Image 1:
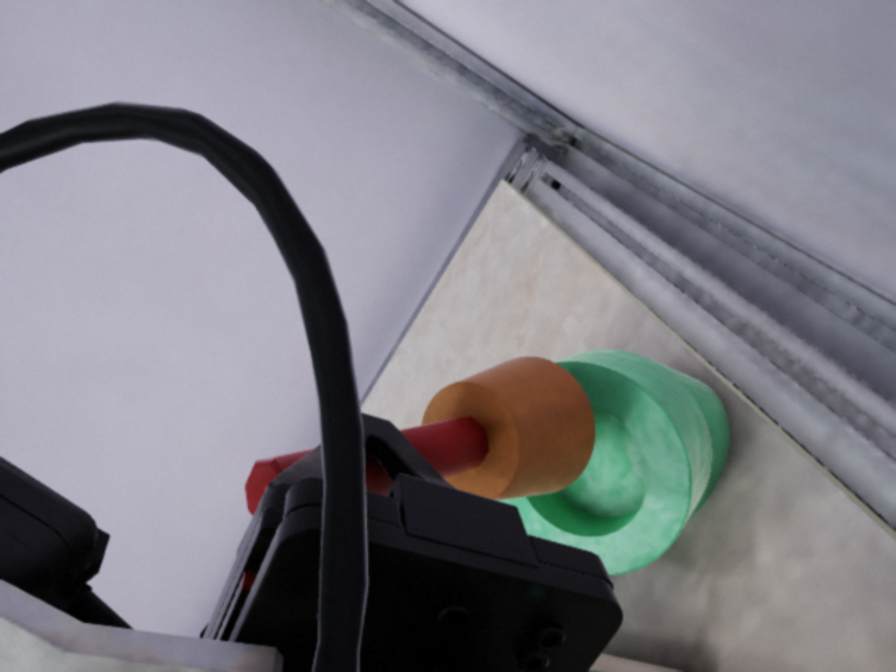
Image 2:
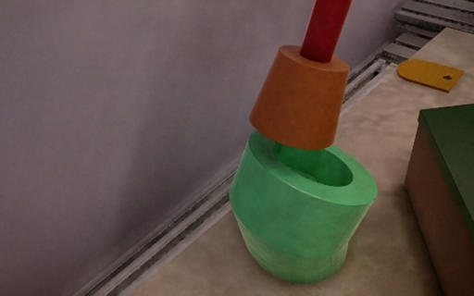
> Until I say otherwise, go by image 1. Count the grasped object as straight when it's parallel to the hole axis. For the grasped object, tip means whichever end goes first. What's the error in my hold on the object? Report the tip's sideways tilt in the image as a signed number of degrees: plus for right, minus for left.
5°
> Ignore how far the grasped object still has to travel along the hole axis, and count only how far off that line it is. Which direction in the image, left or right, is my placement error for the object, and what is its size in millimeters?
Left, 14.1 mm
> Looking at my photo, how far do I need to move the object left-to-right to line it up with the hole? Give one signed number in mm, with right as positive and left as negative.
+14.1 mm
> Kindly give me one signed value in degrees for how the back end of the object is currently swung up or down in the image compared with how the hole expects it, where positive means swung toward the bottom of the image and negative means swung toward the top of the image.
-5°
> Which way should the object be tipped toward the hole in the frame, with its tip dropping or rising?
rising
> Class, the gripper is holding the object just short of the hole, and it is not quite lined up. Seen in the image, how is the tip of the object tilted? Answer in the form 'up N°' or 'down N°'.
down 5°
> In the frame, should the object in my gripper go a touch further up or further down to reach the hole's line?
down
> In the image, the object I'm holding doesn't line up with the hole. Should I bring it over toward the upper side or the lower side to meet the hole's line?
lower
